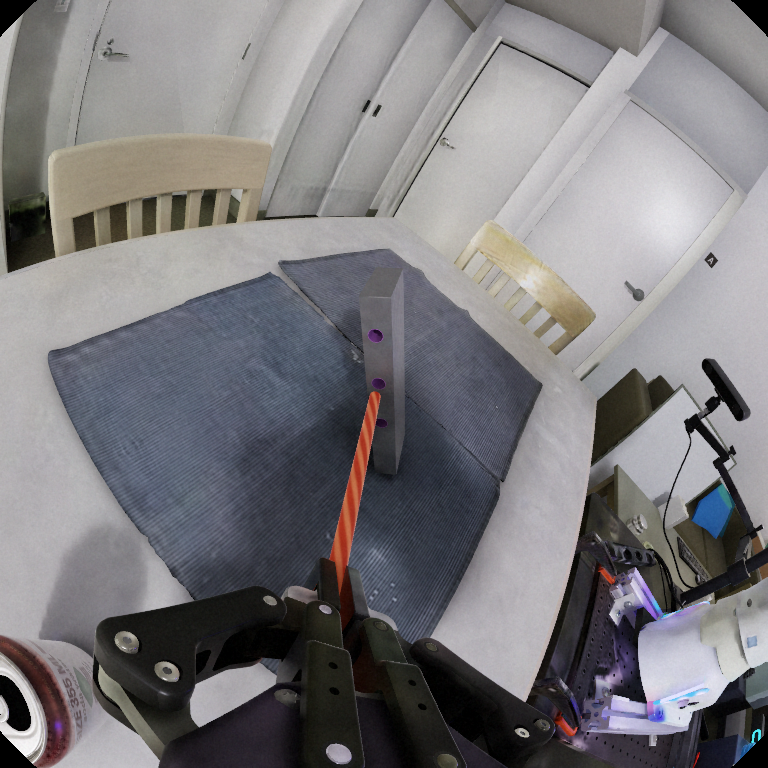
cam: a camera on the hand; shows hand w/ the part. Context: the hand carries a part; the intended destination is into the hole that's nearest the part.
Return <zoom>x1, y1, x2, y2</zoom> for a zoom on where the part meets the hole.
<zoom>320, 370, 420, 470</zoom>
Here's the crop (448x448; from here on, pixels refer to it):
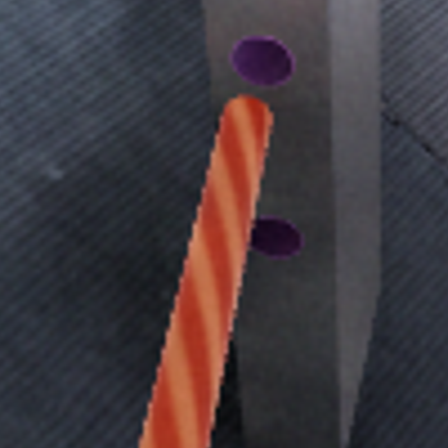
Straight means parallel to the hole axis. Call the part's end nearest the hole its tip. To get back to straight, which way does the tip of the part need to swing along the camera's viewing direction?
Toward the camera
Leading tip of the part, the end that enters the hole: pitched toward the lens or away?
Away
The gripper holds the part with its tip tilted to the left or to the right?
The tip is tilted to the left.
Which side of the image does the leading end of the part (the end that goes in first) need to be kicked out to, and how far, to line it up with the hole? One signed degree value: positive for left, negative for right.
-2.7°
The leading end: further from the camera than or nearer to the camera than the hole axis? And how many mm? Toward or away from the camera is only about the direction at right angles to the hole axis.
6.7 mm further
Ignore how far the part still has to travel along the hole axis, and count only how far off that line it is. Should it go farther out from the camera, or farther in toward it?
Farther in toward the camera, 6.7 mm.
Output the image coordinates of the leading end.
(247, 116)
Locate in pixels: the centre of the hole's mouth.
(262, 61)
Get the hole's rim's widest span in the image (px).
60
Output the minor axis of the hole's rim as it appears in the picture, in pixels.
46
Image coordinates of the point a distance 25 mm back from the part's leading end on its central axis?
(230, 193)
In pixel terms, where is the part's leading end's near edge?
(254, 96)
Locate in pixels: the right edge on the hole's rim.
(291, 70)
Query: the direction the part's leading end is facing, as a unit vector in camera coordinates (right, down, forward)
[0.09, -0.46, 0.88]
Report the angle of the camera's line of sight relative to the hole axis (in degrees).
41.0
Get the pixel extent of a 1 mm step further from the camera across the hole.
4.3
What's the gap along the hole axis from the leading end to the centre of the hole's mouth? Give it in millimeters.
7.4 mm
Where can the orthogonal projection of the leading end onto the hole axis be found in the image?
(253, 88)
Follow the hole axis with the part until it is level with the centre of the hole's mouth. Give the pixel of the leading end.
(256, 89)
